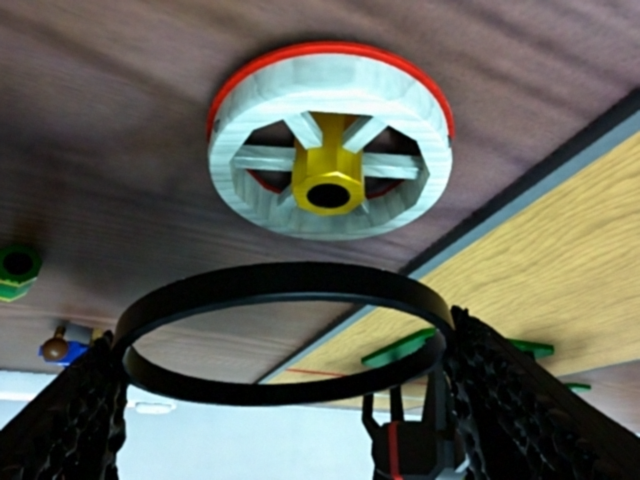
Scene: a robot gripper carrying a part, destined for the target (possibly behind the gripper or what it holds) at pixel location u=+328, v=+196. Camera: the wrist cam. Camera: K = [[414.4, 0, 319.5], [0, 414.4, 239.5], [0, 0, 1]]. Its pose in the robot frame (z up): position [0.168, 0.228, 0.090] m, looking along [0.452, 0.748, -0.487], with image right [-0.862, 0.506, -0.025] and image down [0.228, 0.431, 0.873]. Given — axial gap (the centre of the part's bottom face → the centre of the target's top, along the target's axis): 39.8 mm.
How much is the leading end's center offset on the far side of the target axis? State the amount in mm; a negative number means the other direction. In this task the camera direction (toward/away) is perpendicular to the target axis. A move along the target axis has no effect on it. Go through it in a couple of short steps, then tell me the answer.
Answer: Leading end at (289, 342), target at (328, 196)
Gap along the axis ≈ 39.8 mm
Pushed straight on, it lands at (297, 198)
Its miss has a component of 3.3 px to the far side
Scale that way ≈ 2.11 px/mm
Offset = 3.3 / 2.11 = 1.6 mm
So: 1.6
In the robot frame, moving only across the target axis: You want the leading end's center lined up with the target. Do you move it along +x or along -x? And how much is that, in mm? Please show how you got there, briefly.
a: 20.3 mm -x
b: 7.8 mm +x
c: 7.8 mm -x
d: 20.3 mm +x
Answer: Move right ≈ 8.2 mm, along [-0.84, 0.54, 0.00]
Move to the far side ≈ -1.6 mm, along [0.54, 0.84, 0.00]
x: 8.2 × -0.84 + -1.6 × 0.54 = -7.8 mm
So: c
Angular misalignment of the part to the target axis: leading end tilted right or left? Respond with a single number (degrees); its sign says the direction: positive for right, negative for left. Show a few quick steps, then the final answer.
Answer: Leading end at (289, 342)
10 mm back along its center line: (290, 387)
If it were straight, that would be at (286, 388)
The difference has a component of 4.5 px right
At about 4.66 px/mm, that's 4.5 / 4.66 = 1.0 mm
Its back end leans asin(1.0 / 10) = 6° that way, so its leading end points left
So: -6
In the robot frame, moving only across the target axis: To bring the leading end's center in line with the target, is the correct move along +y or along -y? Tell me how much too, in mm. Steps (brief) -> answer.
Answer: Move right ≈ 8.2 mm, along [-0.84, 0.54, 0.00]
Move to the far side ≈ -1.6 mm, along [0.54, 0.84, 0.00]
y: 8.2 × 0.54 + -1.6 × 0.84 = 3.1 mm
So: +y, 3.1 mm
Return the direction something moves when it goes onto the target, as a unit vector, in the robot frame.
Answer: [0.00, 0.00, -1.00]
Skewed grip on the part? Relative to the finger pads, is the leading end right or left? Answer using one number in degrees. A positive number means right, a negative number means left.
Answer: 0
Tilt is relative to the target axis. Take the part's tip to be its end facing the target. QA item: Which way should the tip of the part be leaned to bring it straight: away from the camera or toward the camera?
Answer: The tip should be leaned 5° toward the camera.
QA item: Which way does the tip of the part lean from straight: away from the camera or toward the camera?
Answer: The tip leans 5° away from the camera.
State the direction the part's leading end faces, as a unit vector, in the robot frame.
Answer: [0.13, 0.02, -0.99]
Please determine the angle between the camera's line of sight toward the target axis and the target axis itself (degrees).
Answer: 55°
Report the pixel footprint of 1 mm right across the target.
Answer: 3.7
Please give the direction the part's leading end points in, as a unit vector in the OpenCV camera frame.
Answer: [-0.07, -0.83, 0.56]
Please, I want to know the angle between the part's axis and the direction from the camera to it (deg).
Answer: 70°
